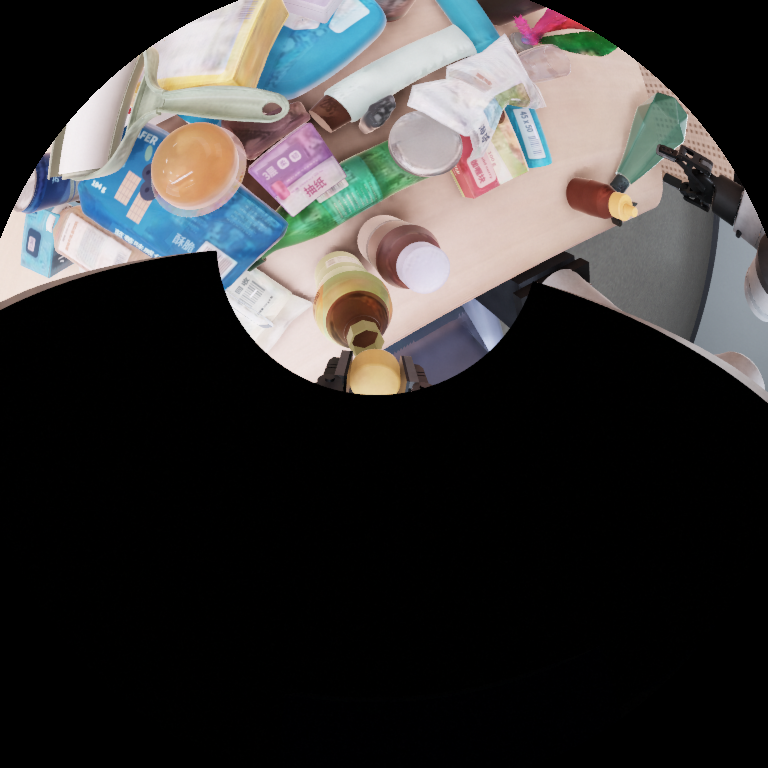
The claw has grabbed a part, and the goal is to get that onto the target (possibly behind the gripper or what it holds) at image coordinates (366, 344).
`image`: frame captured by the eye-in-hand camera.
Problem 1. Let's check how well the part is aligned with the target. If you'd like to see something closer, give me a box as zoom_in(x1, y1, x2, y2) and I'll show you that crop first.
zoom_in(330, 310, 440, 420)
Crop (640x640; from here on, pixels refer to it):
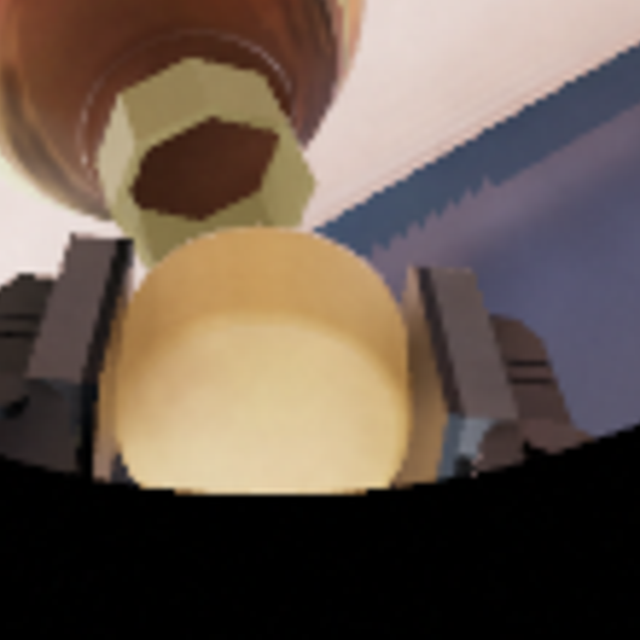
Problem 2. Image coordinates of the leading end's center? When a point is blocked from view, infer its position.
(262, 341)
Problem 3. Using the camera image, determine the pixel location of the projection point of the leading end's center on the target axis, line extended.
(263, 329)
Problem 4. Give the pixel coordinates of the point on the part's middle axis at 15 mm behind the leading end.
(261, 428)
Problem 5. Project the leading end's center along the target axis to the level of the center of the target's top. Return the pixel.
(214, 209)
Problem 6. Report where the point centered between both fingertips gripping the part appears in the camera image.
(264, 356)
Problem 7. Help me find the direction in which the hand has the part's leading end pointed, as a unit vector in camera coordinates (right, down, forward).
[-0.01, -0.63, 0.78]
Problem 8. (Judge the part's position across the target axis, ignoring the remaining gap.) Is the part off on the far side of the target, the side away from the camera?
Yes
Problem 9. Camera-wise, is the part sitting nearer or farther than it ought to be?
farther
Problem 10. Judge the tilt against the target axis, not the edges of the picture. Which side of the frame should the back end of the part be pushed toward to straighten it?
Right
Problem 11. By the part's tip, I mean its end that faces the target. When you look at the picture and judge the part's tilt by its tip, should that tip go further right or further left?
The tip should go further left.
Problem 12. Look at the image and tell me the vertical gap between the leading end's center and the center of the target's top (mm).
28 mm
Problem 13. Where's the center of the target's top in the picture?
(214, 198)
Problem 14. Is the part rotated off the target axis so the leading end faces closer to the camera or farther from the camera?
Farther
